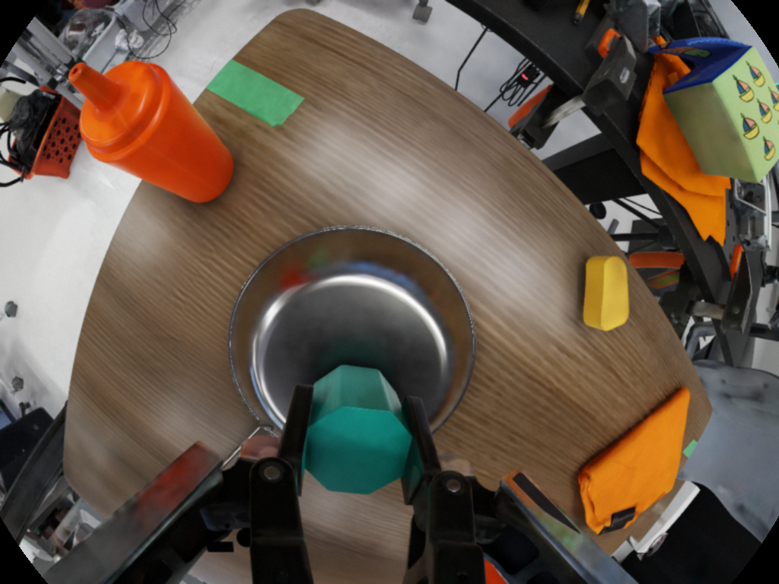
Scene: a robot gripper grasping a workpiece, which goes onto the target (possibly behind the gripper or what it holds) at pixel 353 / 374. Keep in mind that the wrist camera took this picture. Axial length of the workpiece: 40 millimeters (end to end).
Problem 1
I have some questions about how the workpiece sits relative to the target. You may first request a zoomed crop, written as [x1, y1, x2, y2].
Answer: [170, 120, 610, 560]
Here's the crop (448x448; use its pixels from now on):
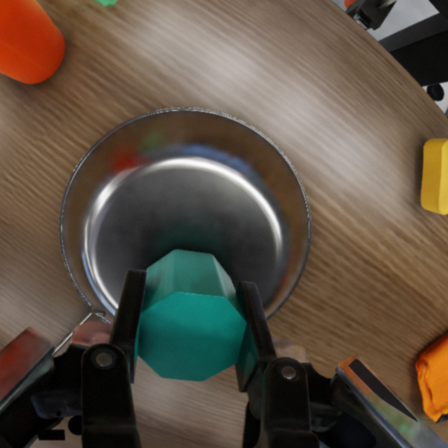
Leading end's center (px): [187, 289]
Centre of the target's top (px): [186, 258]
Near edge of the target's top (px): [184, 155]
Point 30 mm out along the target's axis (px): [188, 289]
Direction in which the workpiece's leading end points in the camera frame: [-0.14, -0.10, 0.98]
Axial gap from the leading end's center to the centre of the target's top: 3 mm
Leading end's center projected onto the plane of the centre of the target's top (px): [186, 286]
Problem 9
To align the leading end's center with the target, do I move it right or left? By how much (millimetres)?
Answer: Right, 1 mm
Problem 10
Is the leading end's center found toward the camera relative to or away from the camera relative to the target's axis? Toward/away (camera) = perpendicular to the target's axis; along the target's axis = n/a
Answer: Away
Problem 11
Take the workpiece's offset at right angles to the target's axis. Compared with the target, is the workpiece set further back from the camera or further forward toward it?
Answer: Further back
